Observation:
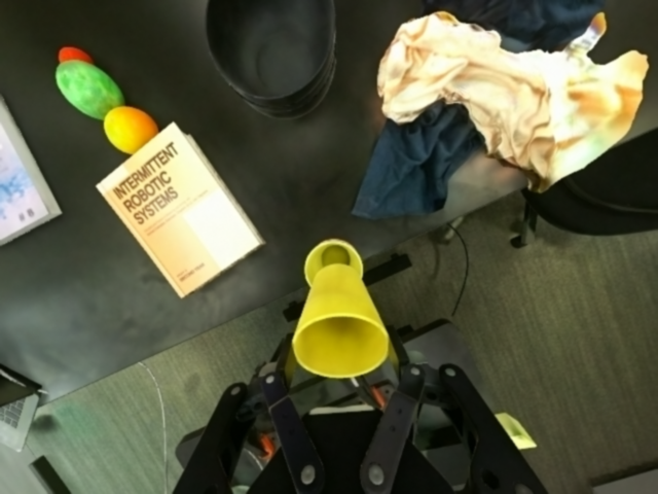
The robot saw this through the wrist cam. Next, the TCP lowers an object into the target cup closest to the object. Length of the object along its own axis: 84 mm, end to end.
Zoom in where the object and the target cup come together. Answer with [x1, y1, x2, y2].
[270, 210, 430, 370]
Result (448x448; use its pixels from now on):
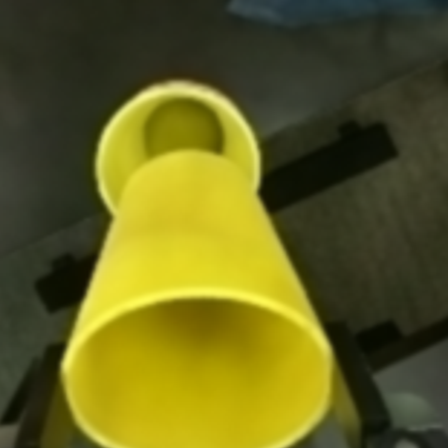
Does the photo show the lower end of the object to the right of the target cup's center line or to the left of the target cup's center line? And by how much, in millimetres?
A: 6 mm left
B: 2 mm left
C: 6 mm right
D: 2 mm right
C
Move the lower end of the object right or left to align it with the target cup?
Left
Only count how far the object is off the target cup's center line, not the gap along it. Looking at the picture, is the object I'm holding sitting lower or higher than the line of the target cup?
lower
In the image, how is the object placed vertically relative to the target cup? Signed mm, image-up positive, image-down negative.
-6 mm
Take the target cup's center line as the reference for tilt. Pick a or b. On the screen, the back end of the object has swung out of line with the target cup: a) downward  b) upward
a
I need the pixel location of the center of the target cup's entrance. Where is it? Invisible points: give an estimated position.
(177, 169)
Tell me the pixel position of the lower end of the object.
(188, 204)
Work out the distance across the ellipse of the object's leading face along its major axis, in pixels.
134 px
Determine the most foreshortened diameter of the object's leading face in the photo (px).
106 px
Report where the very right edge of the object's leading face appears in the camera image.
(255, 203)
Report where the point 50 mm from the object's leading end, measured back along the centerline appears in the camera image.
(193, 297)
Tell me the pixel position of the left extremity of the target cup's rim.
(100, 168)
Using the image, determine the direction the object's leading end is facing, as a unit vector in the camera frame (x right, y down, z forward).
[0.00, -0.47, 0.88]
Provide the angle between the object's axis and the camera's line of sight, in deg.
39 degrees
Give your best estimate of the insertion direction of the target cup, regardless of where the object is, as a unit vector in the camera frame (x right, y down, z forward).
[0.06, -0.13, 0.99]
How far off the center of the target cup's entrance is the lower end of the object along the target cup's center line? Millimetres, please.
Unclear when looking along the axis: roughly 17 to 46 mm. A look from the side would settle it.
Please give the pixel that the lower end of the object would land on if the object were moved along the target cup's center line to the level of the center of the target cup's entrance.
(190, 181)
